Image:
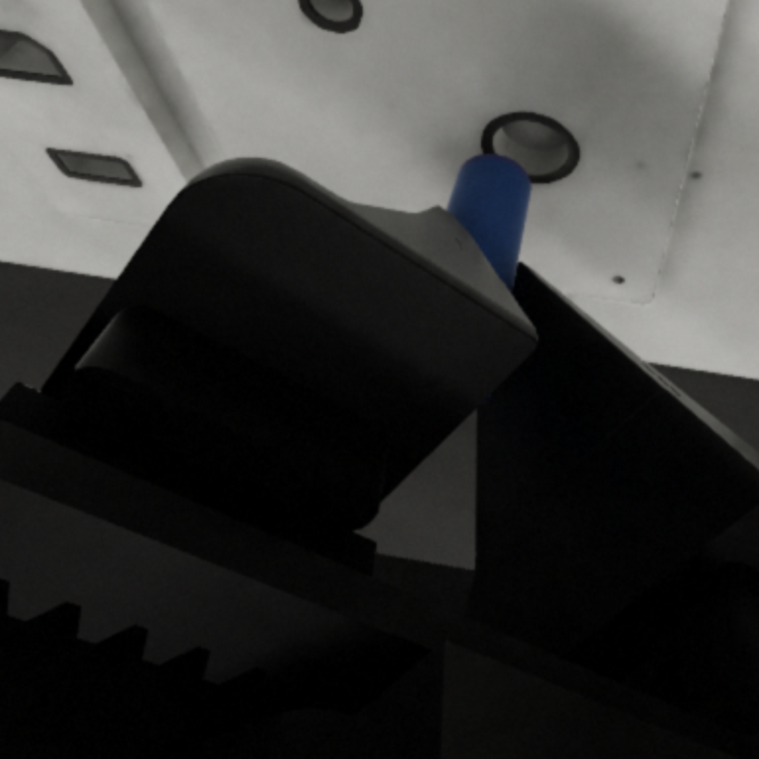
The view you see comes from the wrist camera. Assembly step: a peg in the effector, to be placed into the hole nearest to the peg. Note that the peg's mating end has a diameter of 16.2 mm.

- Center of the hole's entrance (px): (530, 149)
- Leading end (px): (494, 183)
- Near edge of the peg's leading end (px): (501, 153)
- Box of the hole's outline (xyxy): [492, 120, 568, 176]
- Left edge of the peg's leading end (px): (457, 173)
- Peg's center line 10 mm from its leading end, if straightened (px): (484, 219)
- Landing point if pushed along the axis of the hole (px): (502, 155)

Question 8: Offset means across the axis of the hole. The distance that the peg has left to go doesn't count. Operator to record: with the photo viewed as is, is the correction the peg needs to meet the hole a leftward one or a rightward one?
Rightward

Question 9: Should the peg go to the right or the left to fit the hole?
It should go to the right.

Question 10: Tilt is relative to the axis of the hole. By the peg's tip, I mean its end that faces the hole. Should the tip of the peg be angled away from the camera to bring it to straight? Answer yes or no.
no

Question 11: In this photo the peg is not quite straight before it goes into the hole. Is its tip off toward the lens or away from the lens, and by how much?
Away from the lens, 10°

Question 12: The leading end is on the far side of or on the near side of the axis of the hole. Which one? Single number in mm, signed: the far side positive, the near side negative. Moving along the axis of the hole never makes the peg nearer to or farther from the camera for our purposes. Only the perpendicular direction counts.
+4.0

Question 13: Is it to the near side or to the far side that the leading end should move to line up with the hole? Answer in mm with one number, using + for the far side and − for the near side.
-4.0

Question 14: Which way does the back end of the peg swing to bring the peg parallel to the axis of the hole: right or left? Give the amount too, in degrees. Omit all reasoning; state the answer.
1° left
